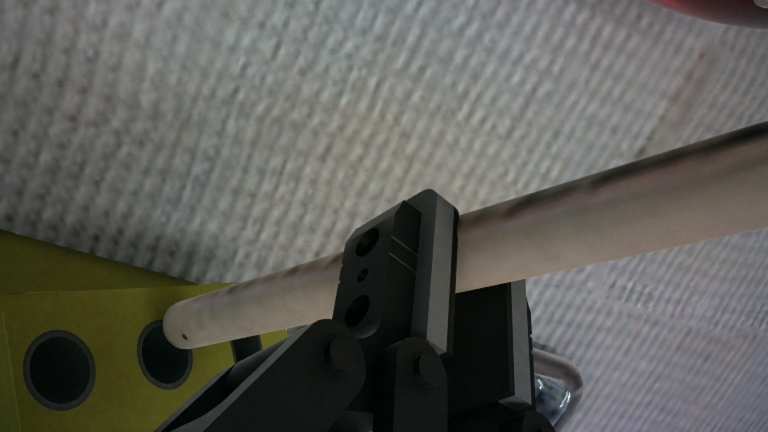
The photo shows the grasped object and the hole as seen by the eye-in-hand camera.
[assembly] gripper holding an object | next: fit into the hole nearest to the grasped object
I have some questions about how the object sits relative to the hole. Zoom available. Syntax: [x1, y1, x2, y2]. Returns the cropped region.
[110, 162, 380, 432]
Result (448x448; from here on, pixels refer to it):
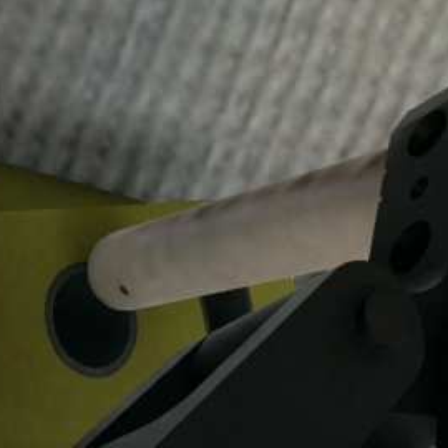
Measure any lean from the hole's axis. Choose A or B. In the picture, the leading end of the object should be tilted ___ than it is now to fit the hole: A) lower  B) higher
A
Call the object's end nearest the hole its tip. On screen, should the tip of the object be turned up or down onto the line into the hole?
down
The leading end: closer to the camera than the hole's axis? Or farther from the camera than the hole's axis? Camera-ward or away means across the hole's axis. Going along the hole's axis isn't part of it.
Farther
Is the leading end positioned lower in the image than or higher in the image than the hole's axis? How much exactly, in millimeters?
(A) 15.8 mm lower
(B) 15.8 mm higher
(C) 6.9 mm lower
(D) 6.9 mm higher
D
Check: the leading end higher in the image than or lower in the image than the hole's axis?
Higher
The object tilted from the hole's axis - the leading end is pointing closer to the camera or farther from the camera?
Farther
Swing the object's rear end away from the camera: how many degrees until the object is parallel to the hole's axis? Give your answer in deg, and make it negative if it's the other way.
16
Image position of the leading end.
[120, 271]
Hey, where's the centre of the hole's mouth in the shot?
[92, 319]
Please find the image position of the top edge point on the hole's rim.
[77, 272]
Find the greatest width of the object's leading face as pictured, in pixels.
77 px
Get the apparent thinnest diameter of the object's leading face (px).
70 px
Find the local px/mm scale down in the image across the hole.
5.2
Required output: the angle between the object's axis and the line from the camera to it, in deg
28 degrees
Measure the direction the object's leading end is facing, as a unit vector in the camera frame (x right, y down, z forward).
[-0.66, 0.23, 0.72]
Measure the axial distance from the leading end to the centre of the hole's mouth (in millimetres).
4.2 mm
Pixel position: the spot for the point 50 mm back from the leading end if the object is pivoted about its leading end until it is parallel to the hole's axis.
[314, 203]
